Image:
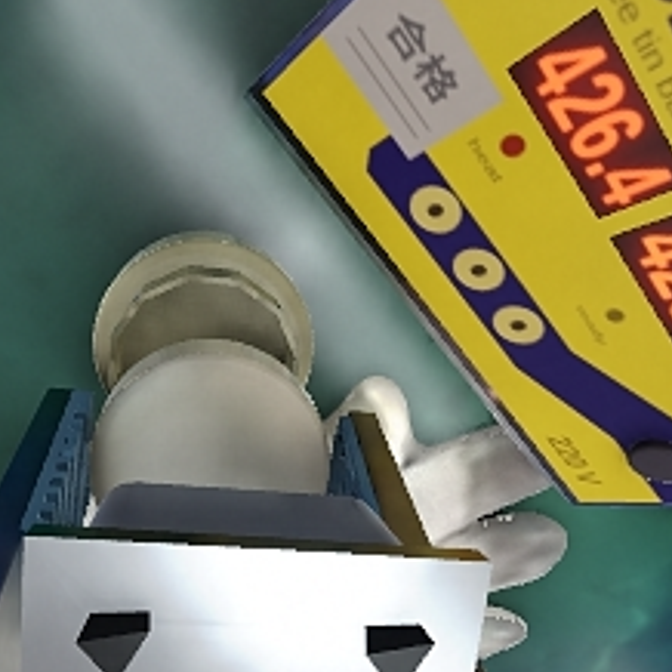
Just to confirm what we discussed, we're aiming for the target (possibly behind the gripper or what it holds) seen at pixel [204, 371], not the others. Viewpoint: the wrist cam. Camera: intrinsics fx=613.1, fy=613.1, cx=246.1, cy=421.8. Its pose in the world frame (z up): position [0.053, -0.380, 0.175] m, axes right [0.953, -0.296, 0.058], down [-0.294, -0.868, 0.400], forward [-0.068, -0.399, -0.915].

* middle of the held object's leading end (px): (209, 447)
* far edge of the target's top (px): (204, 457)
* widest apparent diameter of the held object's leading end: 222 px
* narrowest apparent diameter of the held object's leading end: 207 px
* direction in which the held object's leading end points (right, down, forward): [-0.07, -0.31, 0.95]
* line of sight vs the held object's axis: 20 degrees
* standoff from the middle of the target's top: 8.7 mm
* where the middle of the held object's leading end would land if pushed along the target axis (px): (209, 432)
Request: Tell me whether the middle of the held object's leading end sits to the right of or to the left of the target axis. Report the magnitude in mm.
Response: 1.3 mm right
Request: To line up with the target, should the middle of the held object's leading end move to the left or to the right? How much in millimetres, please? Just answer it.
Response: 1.3 mm left
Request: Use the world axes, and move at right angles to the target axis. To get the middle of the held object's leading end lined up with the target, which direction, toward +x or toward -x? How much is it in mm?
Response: 3.9 mm +x
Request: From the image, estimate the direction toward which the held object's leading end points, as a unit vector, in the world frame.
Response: [-0.04, -0.09, -0.99]
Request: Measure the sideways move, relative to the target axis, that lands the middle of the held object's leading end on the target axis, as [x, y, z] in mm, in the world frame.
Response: [3.9, 15.5, 0.0]
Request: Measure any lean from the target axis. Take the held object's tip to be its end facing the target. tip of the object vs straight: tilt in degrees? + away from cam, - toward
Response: +6°
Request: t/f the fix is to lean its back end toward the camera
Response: false
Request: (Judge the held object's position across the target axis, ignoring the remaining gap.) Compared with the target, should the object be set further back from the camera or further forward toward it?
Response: Further forward
